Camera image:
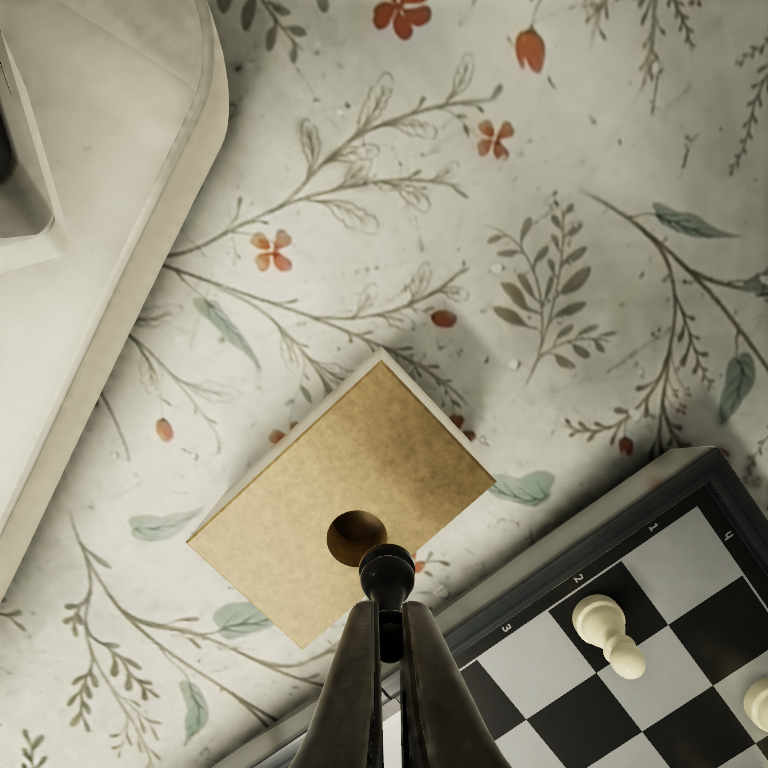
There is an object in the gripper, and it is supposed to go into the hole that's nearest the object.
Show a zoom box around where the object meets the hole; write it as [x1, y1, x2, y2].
[270, 420, 580, 730]
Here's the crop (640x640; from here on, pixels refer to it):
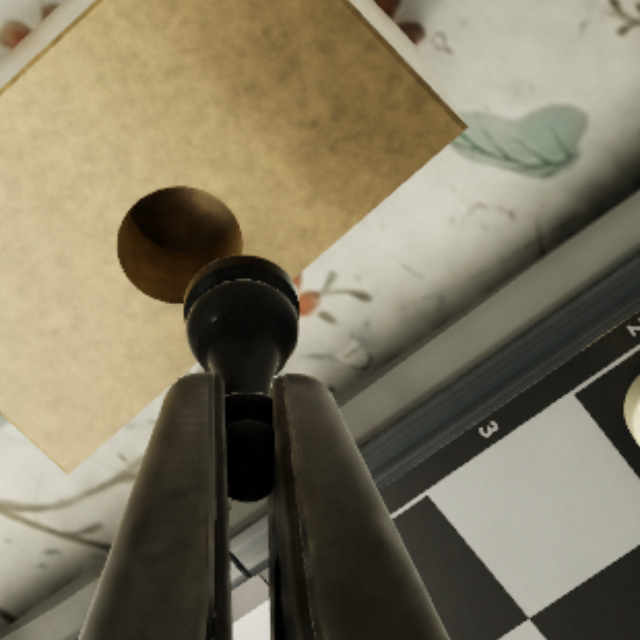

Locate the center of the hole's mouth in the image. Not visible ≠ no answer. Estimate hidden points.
(179, 245)

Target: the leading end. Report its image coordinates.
(241, 300)

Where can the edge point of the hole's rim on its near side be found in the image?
(181, 186)

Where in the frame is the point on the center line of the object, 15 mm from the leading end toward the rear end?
(245, 409)

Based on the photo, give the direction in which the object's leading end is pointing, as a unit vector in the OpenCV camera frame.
[-0.02, -0.33, 0.94]

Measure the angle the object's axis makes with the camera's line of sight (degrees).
39.7

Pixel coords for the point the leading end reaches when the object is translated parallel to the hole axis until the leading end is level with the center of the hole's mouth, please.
(238, 208)

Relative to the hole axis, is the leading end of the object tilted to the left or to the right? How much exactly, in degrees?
0.8° left

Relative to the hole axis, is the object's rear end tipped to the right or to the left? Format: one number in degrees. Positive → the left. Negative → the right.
-0.8

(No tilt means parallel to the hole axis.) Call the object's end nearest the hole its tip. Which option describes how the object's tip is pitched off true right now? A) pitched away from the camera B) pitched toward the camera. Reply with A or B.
B

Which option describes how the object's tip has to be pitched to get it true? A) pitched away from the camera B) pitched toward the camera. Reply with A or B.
A

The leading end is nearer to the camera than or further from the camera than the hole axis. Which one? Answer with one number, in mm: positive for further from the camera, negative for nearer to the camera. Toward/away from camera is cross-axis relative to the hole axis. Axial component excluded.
-5.4

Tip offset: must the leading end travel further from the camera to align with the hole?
yes

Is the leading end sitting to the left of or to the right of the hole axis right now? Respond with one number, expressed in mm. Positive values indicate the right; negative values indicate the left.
7.4

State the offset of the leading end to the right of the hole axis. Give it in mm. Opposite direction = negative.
7.4

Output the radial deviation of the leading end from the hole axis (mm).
9.2
